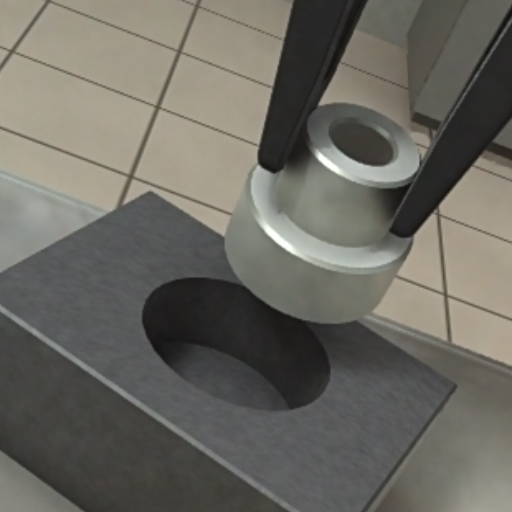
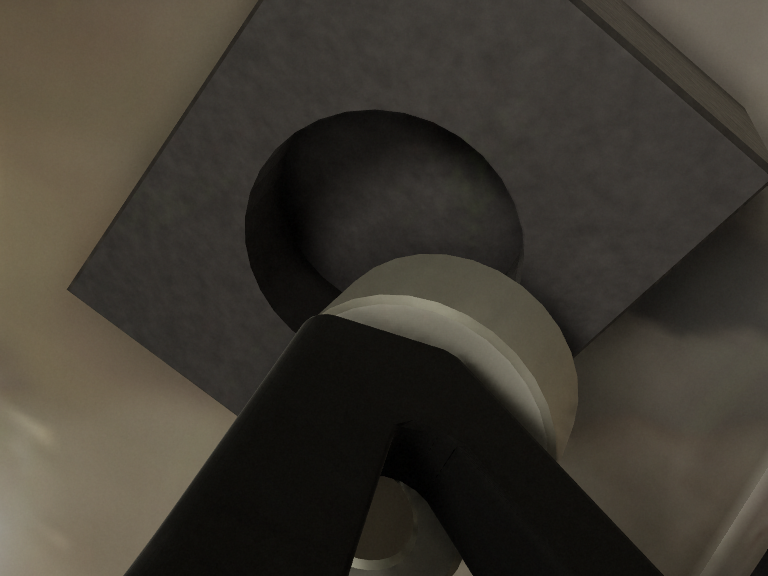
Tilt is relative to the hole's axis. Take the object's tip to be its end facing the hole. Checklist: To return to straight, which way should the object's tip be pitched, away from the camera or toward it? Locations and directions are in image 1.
The tip should be pitched 10° toward the camera.
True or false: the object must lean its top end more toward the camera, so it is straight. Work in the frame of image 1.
False
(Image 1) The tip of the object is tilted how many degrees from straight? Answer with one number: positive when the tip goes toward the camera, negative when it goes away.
-10°
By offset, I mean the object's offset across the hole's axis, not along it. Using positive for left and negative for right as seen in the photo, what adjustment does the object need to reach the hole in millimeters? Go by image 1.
+4.6 mm
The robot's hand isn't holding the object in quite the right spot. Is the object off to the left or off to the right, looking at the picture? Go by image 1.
It's off to the right.
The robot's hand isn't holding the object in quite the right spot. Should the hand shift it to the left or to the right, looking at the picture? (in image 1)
It should shift it to the left.
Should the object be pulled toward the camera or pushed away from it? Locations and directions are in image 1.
pulled
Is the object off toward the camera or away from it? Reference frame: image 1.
away
